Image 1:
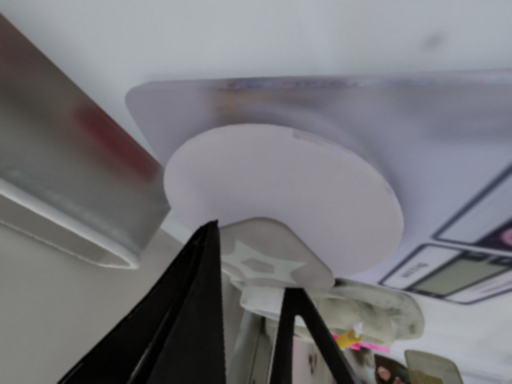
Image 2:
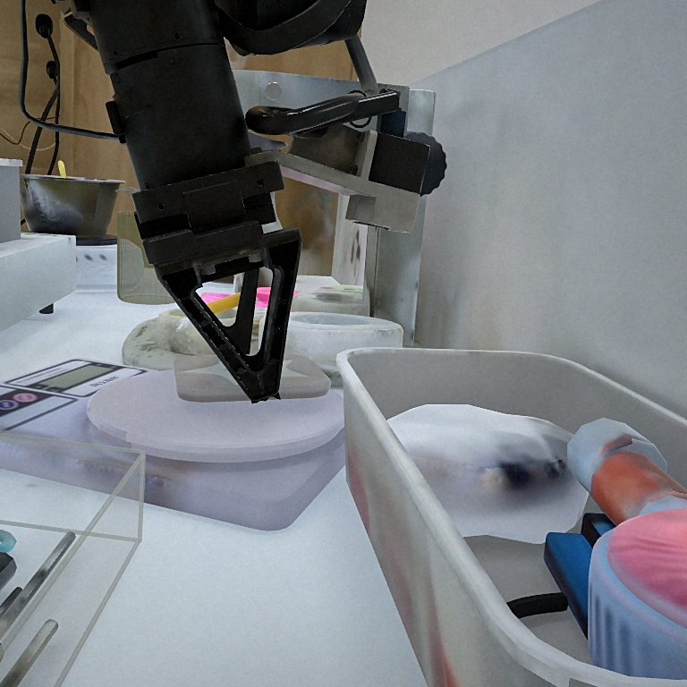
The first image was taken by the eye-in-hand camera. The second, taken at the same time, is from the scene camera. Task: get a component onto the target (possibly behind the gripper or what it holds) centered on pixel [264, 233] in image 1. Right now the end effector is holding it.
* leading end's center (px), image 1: (260, 256)
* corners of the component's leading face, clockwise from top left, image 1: (186, 236), (273, 210), (339, 278), (254, 278)
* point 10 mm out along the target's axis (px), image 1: (259, 249)
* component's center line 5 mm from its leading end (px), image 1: (258, 264)
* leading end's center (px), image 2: (248, 381)
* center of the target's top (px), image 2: (222, 399)
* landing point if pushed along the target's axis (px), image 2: (248, 389)
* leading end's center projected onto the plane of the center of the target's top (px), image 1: (262, 250)
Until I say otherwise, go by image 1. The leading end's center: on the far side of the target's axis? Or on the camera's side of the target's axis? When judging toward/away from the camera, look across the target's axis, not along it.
far side
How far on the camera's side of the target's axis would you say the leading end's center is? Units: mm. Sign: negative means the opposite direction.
-22.8
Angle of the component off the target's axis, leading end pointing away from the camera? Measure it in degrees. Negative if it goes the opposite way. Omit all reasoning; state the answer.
0
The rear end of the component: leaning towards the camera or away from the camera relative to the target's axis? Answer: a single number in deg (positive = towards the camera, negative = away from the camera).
0
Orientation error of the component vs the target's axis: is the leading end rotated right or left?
left
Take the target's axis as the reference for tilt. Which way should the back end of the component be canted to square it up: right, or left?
It should be canted left.
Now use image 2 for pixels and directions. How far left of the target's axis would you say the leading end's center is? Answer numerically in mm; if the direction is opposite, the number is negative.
-12.6
